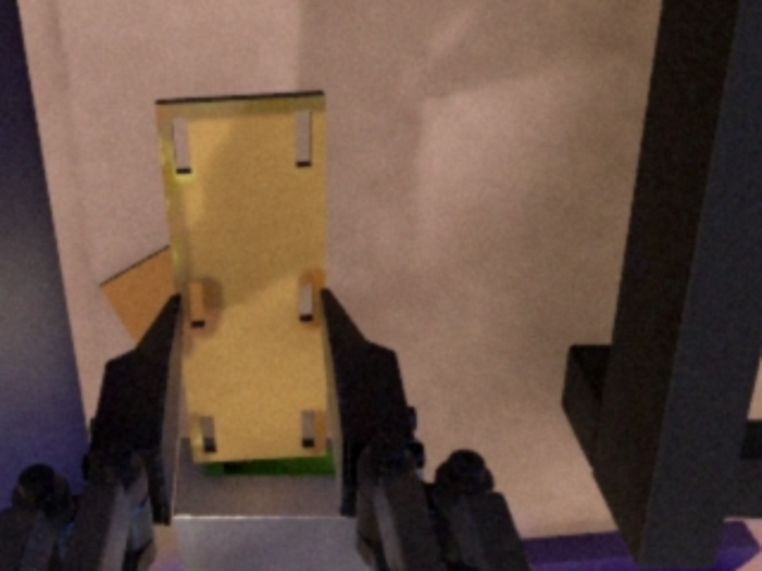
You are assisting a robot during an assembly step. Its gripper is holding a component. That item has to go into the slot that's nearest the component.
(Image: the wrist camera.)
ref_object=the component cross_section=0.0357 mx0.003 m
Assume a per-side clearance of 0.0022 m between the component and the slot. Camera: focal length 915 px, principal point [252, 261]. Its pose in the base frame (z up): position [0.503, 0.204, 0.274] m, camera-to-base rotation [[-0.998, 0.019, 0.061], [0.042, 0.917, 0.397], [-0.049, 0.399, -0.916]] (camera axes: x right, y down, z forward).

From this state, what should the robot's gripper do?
Swing the component's tail end 14.5° closer to the camera, pivoting on its leading end. Roll it 4.0° clockwise, as seen from its tail end. Shift the component 0.0094 m right. Then guide it straight in.

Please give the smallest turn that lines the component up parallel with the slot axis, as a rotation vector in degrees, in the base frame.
[-14, 0, -1]

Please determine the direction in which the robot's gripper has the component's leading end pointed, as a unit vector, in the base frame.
[0.01, 0.99, -0.16]

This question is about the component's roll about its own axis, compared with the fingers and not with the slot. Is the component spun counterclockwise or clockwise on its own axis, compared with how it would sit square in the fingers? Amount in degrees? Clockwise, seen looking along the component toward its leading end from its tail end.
1.6° counterclockwise

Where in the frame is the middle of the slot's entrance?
[294, 462]

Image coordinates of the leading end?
[259, 455]

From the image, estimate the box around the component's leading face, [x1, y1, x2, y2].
[193, 447, 325, 462]

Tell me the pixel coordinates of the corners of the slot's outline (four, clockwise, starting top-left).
[221, 450], [367, 450], [369, 474], [220, 473]

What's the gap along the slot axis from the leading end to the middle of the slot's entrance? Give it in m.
0.0033 m

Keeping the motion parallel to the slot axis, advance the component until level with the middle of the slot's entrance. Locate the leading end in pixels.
[259, 461]

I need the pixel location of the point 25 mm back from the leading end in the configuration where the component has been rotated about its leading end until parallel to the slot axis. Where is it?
[257, 402]
